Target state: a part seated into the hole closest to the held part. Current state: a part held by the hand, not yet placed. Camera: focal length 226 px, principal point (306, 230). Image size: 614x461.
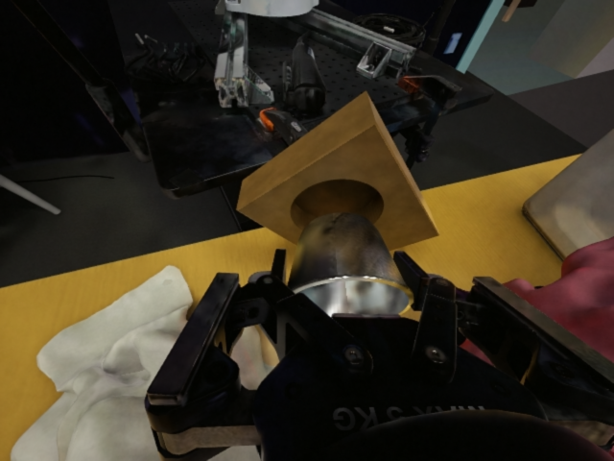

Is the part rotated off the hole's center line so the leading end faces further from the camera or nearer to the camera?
Further
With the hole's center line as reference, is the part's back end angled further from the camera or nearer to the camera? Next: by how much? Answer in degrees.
Nearer, 5°
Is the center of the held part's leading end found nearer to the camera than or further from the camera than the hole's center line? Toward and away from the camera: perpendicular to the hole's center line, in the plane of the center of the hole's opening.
Further
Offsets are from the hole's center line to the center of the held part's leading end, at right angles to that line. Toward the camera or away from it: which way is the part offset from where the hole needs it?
Away
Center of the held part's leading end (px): (337, 236)
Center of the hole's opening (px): (336, 213)
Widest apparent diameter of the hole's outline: 94 px
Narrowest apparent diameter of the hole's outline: 58 px
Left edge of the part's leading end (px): (301, 239)
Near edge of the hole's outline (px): (332, 179)
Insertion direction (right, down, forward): [-0.01, -0.83, 0.56]
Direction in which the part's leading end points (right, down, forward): [0.00, -0.78, 0.63]
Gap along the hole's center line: 10.1 mm
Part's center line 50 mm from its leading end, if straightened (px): (344, 301)
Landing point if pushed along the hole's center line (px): (336, 225)
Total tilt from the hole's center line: 5°
